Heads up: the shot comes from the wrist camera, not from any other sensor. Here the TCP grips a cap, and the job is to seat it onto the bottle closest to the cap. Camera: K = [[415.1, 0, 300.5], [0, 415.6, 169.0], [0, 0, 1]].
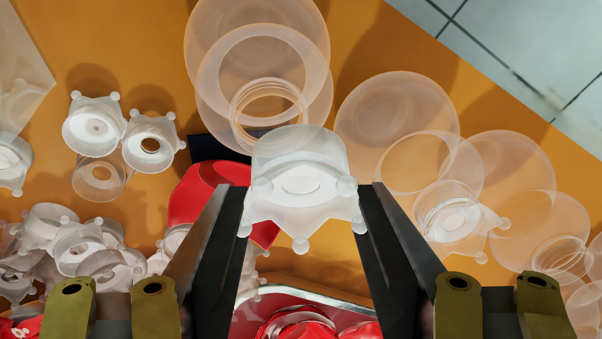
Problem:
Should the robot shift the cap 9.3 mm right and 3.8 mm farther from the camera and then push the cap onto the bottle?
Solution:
No. That move goes the wrong way. Swing the cap's rear end 8° right and 18° closer to the camera, pivoting on its leading end. Shift the cap 9.3 mm left and 3.8 mm farther from the camera. Then guide it straight on.
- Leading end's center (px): (299, 155)
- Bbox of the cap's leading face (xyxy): [252, 123, 346, 182]
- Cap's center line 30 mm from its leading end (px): (302, 219)
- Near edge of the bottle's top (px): (263, 92)
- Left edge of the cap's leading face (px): (252, 160)
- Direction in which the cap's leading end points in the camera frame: [-0.05, -0.80, 0.60]
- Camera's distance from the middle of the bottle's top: 20.2 cm
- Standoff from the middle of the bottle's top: 35.5 mm
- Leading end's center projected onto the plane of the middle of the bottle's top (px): (289, 116)
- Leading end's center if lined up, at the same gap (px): (278, 167)
